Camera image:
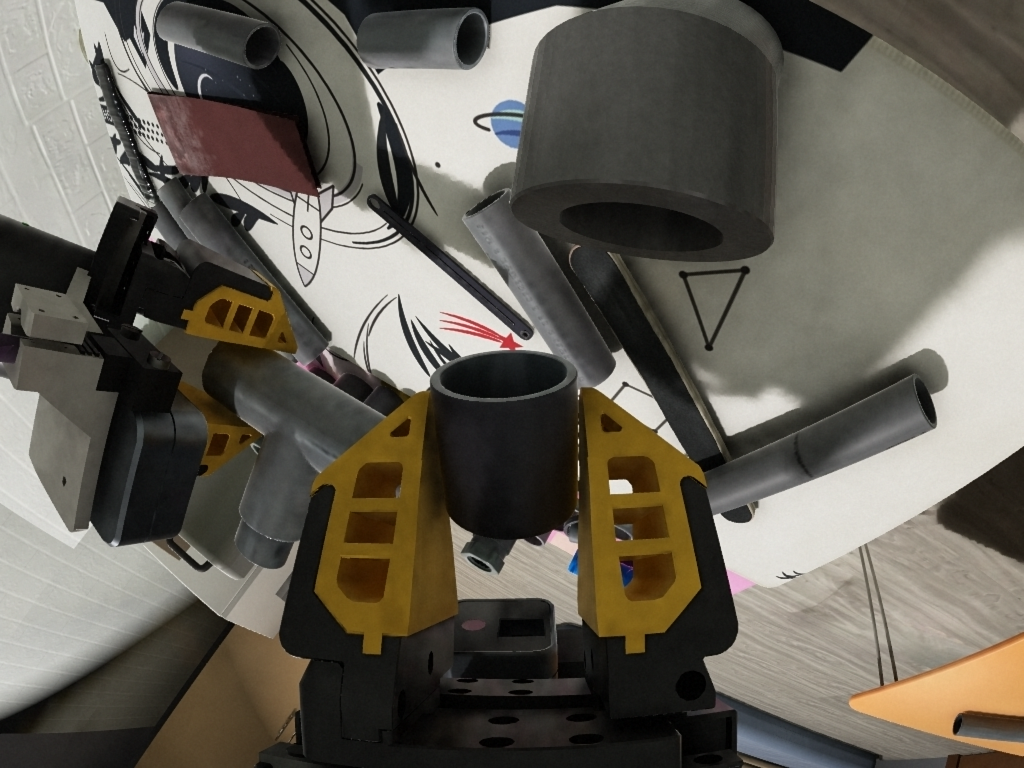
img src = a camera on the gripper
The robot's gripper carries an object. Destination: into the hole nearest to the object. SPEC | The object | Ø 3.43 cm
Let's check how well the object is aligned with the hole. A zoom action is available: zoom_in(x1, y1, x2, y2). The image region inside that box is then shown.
zoom_in(230, 20, 810, 600)
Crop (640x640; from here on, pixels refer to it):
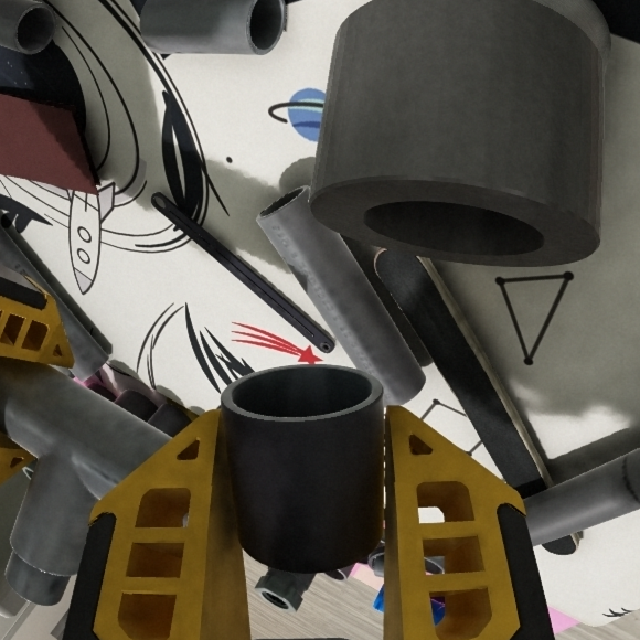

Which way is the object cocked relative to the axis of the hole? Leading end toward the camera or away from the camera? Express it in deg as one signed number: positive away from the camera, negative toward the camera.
-20

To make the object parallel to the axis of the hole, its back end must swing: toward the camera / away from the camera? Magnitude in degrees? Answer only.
Toward, 20°

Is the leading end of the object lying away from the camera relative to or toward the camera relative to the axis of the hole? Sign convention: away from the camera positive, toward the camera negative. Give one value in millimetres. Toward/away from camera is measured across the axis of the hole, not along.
3.1

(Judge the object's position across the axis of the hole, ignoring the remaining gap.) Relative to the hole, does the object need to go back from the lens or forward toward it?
Forward toward the lens, 3.1 mm.

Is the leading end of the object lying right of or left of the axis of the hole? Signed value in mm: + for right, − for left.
-26.6

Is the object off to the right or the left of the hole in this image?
The left

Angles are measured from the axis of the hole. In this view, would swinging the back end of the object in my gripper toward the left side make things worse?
No

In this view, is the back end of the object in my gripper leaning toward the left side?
No

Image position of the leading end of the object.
(301, 388)

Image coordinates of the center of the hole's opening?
(453, 231)

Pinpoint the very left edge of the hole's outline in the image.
(361, 217)

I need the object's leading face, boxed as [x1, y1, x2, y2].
[220, 363, 383, 422]

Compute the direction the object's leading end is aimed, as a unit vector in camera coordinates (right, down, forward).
[-0.05, -0.93, -0.37]

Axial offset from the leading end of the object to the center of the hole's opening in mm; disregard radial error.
37.0 mm

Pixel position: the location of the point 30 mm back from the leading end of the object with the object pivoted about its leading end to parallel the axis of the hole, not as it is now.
(281, 526)

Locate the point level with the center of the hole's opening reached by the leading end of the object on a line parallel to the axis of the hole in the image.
(326, 217)

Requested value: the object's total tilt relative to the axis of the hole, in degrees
22°
